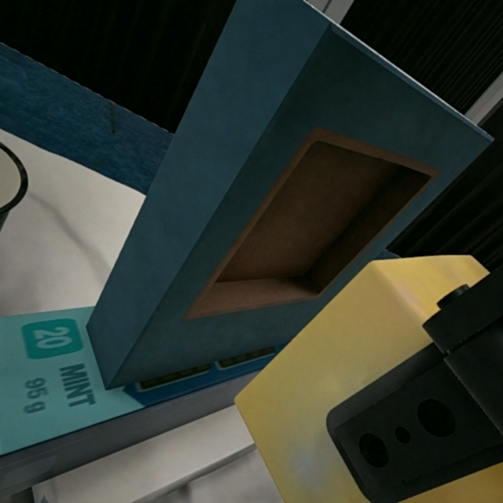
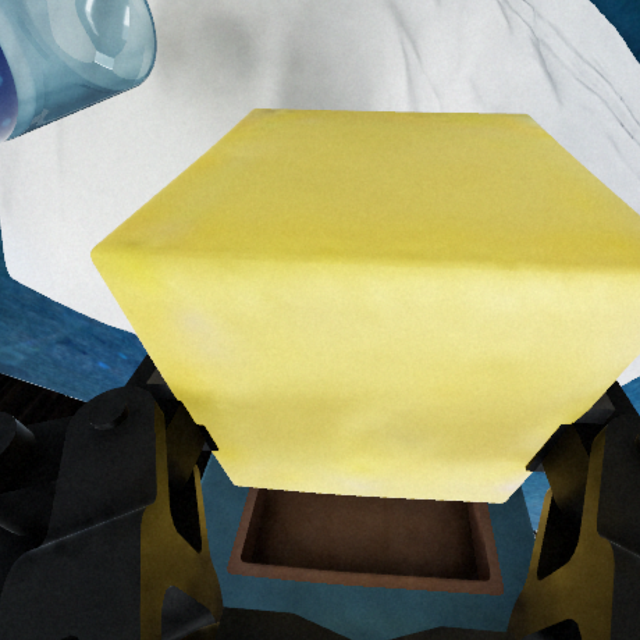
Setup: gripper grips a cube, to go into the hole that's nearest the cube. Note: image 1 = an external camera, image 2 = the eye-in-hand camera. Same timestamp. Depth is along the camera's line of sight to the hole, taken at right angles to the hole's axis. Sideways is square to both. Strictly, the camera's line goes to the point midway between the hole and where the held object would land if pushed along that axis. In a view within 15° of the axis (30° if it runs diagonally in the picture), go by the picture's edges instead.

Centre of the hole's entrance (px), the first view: (317,242)
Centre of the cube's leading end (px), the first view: (355,322)
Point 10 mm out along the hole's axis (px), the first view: (333,262)
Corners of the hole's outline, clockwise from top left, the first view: (316,136), (433,175), (318,295), (191,314)
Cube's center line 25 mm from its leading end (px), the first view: (404,388)
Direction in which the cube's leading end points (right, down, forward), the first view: [-0.47, -0.73, 0.49]
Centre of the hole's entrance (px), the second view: (368,454)
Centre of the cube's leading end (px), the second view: (371,387)
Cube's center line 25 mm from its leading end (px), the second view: (374,333)
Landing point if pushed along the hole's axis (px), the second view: (368,436)
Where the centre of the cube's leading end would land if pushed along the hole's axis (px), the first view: (306,255)
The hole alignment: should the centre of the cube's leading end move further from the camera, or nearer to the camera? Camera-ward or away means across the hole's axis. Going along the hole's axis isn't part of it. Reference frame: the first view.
Nearer
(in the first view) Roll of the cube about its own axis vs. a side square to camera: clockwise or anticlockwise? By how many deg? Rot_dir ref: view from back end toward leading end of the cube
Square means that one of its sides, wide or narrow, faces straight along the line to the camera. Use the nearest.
31 degrees anticlockwise
